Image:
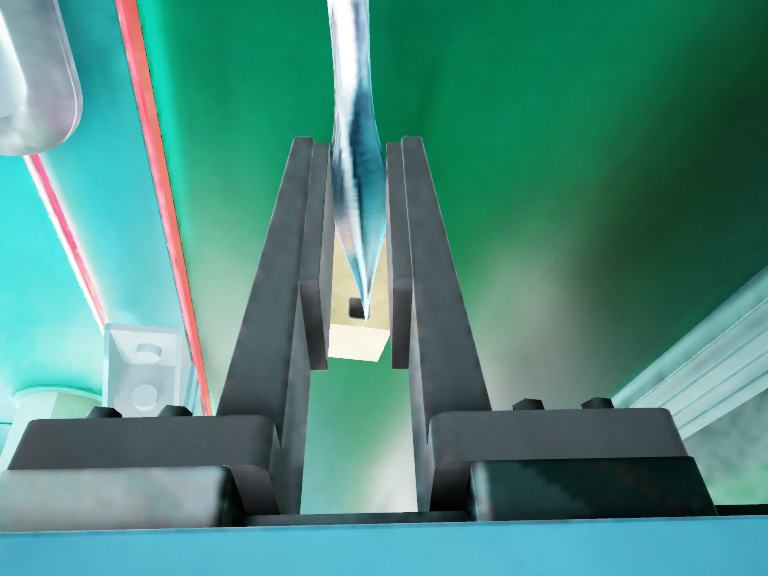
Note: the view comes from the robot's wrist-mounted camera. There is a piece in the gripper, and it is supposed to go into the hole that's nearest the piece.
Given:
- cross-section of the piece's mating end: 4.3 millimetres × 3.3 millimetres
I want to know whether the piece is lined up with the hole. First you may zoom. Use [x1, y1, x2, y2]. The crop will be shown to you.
[290, 250, 430, 390]
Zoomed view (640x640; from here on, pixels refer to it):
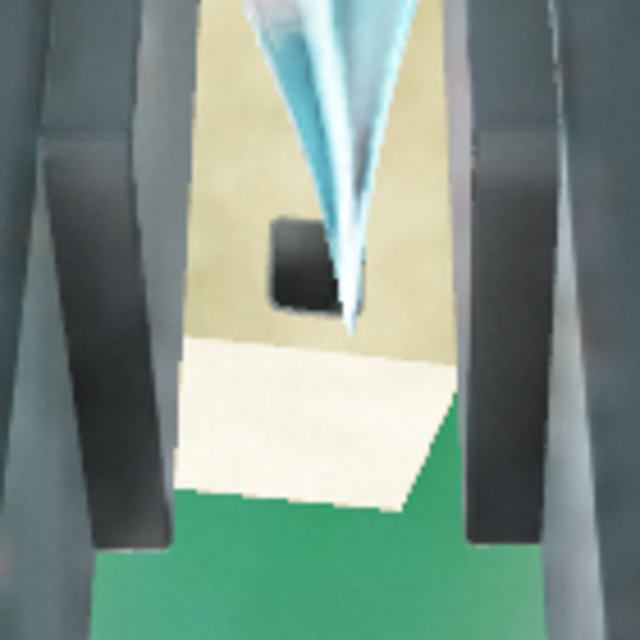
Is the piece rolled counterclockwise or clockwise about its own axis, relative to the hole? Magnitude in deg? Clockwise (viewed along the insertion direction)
Counterclockwise, 11°
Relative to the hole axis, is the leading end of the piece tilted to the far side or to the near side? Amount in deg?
Far side, 4°
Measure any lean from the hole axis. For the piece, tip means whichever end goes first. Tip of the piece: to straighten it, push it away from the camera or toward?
Toward
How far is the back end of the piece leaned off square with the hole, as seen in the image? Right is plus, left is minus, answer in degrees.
-12°
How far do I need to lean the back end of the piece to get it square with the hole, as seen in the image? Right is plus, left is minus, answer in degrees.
12°
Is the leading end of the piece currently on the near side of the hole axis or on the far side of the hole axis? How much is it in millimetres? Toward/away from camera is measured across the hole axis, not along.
Near side, 7.7 mm
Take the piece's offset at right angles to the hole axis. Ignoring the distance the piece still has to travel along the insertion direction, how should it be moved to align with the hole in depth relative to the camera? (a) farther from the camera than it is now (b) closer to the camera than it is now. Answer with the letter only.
a
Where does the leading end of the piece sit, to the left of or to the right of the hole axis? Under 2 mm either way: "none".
Right
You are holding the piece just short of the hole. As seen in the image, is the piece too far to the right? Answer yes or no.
Yes
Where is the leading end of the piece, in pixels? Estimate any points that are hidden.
(347, 314)
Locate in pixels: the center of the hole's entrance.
(316, 267)
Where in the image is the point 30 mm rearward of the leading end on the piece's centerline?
(332, 40)
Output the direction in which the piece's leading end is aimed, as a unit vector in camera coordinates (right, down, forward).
[0.00, 0.55, 0.83]
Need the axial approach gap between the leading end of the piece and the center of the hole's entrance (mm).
7.8 mm
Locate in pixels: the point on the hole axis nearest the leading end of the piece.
(337, 206)
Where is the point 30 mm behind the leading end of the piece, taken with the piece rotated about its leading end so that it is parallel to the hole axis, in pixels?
(449, 41)
